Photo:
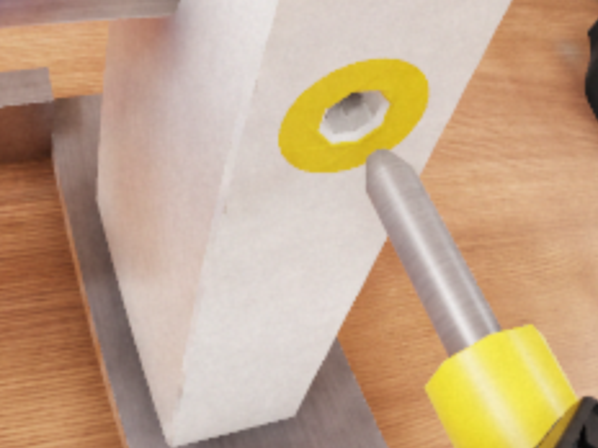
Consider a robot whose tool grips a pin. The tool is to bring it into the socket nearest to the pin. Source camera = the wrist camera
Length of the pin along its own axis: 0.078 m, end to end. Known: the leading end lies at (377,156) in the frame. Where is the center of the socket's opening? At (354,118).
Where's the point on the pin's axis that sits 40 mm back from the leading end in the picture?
(497,384)
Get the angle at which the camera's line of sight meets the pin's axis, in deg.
55 degrees
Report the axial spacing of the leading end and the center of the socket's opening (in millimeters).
9 mm
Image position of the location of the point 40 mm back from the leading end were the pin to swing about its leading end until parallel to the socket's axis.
(504,384)
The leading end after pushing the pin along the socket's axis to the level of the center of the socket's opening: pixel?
(355,116)
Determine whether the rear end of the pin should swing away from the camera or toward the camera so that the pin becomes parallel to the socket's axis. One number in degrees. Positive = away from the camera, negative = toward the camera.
+2
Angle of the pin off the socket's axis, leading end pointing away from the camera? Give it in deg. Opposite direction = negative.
+2
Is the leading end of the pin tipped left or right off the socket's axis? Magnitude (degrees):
right, 1 degree
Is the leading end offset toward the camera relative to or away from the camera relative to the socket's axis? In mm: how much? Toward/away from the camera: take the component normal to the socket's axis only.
0 mm
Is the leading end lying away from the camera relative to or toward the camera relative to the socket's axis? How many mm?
0 mm
